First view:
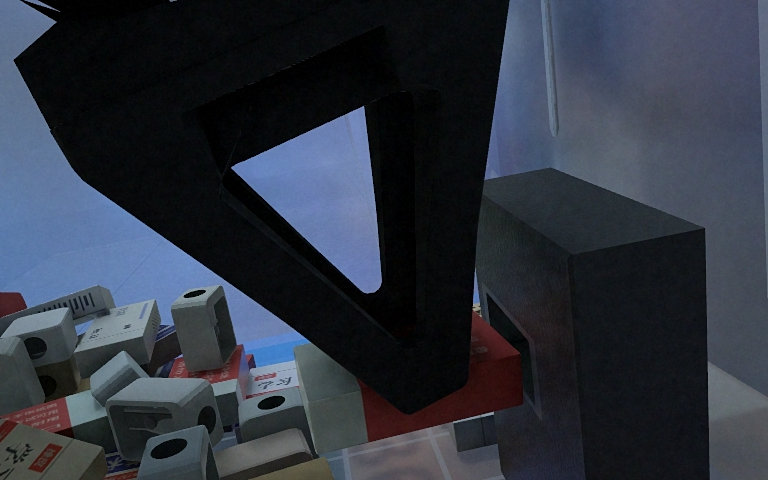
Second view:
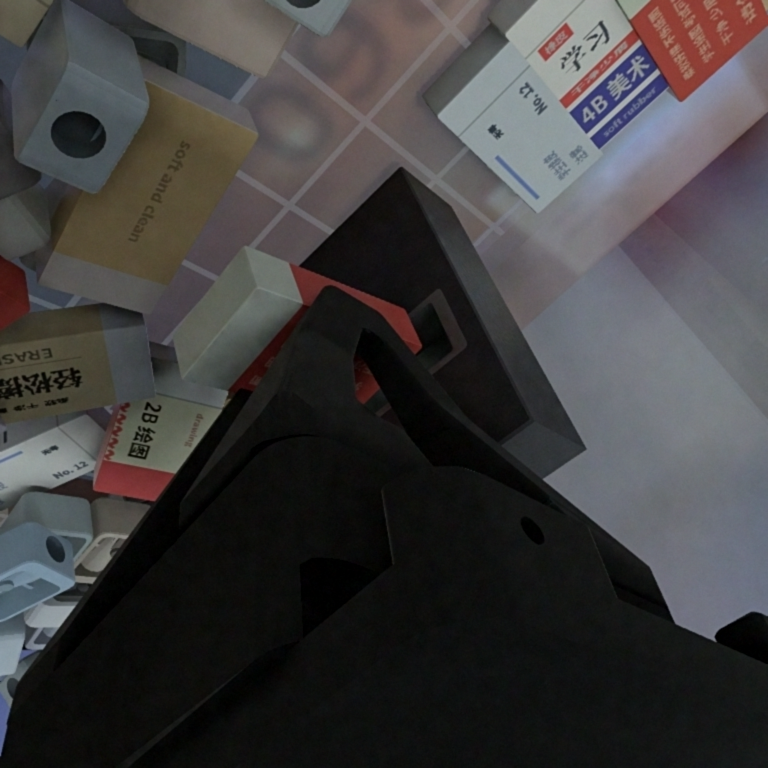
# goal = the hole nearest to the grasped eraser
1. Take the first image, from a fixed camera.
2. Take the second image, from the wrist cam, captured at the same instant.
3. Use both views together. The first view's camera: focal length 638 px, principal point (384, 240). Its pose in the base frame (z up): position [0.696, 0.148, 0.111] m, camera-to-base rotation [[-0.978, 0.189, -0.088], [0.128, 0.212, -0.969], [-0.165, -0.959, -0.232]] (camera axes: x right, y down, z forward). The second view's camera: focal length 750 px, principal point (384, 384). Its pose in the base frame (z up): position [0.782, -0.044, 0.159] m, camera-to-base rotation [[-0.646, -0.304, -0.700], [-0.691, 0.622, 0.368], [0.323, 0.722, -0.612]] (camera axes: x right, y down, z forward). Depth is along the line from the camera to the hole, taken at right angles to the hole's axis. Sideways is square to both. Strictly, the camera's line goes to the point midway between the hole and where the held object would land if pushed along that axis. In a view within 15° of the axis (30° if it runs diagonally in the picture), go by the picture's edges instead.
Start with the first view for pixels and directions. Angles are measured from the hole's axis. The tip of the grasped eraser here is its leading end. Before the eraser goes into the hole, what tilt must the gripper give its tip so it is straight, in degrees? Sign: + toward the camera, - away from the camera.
+7°
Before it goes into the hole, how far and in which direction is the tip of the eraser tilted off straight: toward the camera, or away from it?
7° away from the camera
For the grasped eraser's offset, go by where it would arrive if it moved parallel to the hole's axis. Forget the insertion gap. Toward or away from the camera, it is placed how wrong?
Too much toward the camera
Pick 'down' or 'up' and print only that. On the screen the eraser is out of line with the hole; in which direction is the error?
down
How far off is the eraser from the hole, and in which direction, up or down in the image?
1.3 mm down
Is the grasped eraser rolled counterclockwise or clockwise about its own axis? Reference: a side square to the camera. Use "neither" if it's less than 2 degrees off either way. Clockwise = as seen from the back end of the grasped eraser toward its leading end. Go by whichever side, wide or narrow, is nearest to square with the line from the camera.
Clockwise
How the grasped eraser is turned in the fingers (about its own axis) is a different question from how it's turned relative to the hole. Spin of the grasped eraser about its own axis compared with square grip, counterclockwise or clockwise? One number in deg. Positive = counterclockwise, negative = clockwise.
-2
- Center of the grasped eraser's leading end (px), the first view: (496, 352)
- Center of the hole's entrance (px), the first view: (508, 344)
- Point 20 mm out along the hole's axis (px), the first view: (423, 362)
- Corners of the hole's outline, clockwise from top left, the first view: (485, 291), (528, 341), (535, 406), (492, 346)
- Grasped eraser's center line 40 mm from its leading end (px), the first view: (321, 392)
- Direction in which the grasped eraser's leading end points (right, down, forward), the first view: [0.96, -0.17, 0.20]
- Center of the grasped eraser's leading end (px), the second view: (376, 365)
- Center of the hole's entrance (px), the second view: (394, 364)
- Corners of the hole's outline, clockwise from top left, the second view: (341, 378), (431, 301), (453, 349), (357, 427)
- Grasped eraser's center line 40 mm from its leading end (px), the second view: (229, 319)
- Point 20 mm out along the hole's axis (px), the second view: (334, 334)
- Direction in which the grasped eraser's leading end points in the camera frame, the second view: [0.71, 0.21, 0.68]
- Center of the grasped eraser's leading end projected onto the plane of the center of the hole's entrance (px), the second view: (386, 370)
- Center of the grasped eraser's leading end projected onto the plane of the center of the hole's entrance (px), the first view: (512, 349)
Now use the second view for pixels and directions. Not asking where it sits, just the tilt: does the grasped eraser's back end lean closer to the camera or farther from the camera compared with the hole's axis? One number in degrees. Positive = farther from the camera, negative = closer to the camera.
1
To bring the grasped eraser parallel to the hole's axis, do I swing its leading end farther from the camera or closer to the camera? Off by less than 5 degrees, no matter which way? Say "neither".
neither
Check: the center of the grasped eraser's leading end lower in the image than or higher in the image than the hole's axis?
Lower
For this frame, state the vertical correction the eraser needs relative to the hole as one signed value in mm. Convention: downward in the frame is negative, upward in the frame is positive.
+1.9 mm
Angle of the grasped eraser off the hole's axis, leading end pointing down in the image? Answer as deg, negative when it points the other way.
-7
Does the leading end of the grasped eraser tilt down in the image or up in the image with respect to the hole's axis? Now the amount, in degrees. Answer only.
Up, 7 degrees
